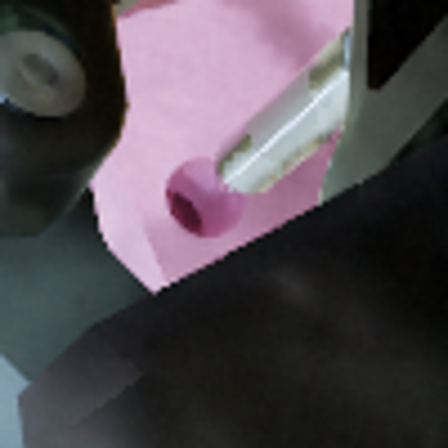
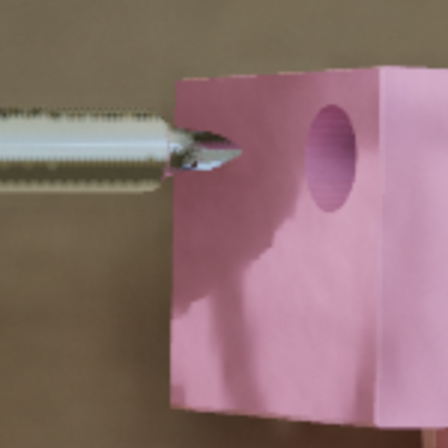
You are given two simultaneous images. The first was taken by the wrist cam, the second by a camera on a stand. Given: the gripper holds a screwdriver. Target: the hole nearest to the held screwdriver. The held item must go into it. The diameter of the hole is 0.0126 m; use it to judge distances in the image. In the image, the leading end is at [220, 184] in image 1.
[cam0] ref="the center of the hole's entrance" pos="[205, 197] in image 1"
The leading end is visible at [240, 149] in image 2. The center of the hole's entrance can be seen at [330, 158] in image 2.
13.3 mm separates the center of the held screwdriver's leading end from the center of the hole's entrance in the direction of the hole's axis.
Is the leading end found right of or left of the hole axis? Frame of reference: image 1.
Left
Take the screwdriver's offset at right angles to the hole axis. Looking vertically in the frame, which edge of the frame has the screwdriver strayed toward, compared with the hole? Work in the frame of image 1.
The bottom edge
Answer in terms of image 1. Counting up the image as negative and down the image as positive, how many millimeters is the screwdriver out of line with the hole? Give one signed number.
+1.9 mm
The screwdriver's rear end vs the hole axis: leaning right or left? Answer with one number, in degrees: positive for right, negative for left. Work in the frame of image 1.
-1
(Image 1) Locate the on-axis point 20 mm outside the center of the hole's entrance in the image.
[252, 162]
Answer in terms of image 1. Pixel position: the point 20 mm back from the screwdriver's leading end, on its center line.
[268, 144]
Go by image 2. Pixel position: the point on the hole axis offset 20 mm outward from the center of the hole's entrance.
[176, 154]
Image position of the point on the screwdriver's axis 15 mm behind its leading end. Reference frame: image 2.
[122, 149]
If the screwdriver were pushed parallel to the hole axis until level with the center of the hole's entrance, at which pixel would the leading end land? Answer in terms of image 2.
[343, 152]
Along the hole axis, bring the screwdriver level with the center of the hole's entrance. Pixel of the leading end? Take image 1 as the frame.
[190, 207]
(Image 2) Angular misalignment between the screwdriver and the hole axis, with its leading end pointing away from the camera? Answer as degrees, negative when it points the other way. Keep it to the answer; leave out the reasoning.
1
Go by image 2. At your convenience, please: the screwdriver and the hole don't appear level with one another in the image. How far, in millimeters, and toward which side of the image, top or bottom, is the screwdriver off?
Toward the top, 0.7 mm
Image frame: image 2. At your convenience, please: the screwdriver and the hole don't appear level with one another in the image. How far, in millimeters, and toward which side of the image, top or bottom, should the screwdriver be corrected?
Toward the bottom, 0.7 mm
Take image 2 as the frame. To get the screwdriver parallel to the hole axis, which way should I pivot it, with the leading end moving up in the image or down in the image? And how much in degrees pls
1° down
